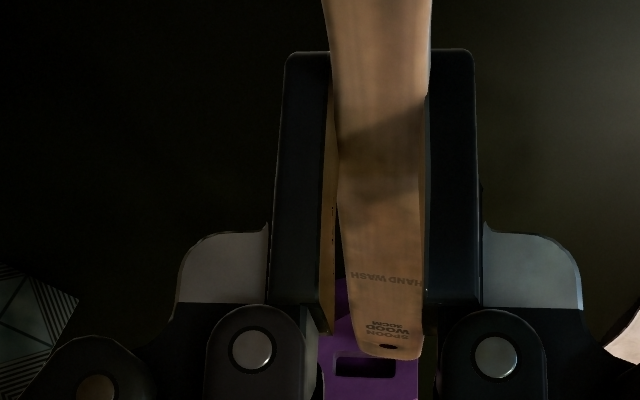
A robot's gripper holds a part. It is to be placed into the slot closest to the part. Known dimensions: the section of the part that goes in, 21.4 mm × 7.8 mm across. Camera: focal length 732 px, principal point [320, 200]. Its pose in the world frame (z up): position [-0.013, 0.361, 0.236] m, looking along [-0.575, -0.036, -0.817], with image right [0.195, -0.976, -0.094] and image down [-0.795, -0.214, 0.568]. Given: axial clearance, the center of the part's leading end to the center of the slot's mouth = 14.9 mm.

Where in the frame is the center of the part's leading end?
[390, 348]
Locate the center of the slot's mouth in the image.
[364, 364]
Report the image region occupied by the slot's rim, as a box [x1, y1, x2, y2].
[332, 350, 395, 378]
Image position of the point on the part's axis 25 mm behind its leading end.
[389, 332]
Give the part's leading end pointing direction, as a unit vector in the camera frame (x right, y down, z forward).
[0.10, 0.39, 0.91]
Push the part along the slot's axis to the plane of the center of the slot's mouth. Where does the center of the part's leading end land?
[391, 356]
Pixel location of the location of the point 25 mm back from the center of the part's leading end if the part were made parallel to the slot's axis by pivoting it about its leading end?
[388, 332]
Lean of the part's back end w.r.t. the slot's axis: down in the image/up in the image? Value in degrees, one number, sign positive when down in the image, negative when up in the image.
0
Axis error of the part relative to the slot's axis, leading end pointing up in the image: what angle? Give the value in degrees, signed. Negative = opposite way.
0
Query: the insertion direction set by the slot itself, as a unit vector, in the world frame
[-0.81, -0.22, -0.54]
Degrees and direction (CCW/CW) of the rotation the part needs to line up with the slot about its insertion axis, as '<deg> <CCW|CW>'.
6 CCW
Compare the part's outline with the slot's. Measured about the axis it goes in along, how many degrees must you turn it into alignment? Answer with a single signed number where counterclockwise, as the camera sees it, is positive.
+6 degrees
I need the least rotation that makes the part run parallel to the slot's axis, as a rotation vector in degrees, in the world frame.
[0, -1, 1]
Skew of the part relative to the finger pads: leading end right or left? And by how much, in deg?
0°
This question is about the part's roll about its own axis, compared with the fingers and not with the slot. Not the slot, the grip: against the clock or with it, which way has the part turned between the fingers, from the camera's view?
with
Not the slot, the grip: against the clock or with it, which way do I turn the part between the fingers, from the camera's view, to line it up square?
against
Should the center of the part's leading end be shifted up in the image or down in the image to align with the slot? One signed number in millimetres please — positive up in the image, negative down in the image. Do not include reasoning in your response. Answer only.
-2.6
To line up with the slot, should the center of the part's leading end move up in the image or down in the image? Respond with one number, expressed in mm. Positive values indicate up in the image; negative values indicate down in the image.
-2.6
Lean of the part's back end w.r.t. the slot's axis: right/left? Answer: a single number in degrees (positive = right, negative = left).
1
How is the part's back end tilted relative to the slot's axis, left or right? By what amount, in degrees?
1° right
